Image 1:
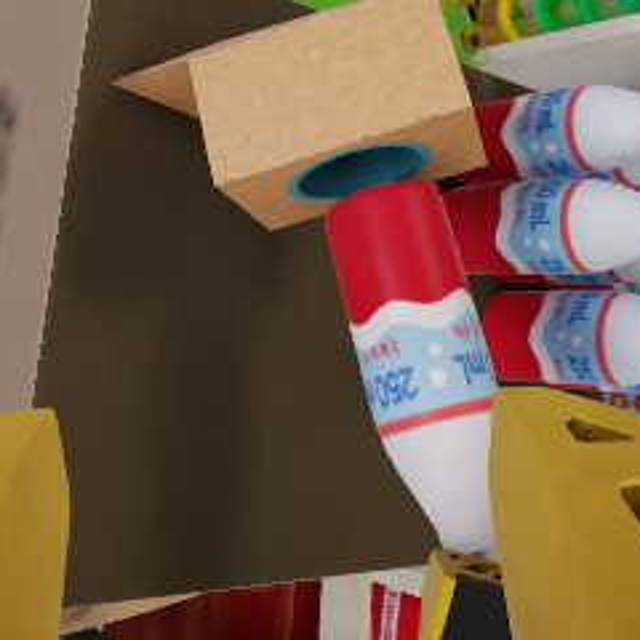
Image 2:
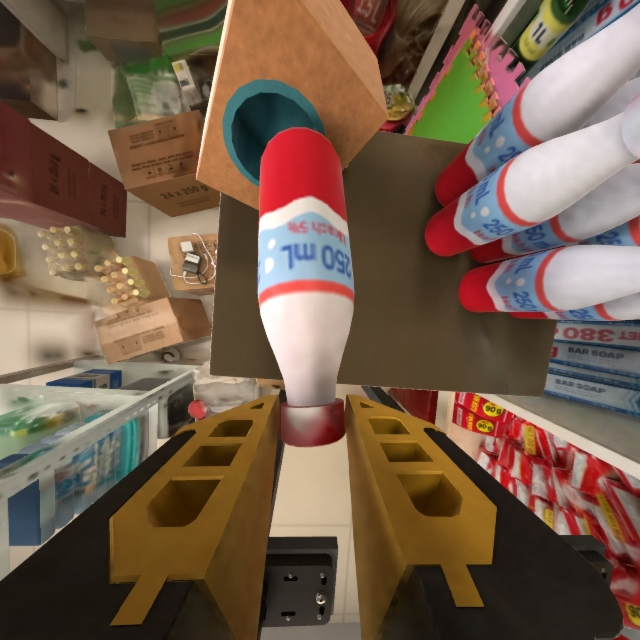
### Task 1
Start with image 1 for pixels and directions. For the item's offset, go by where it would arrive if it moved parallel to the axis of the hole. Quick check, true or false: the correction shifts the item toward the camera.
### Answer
True

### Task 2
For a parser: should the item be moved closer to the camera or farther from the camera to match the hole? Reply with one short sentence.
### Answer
It should be moved closer to the camera.

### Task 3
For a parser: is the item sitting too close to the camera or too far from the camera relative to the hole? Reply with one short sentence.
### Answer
It is too far from the camera.

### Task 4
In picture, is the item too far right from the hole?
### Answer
Yes
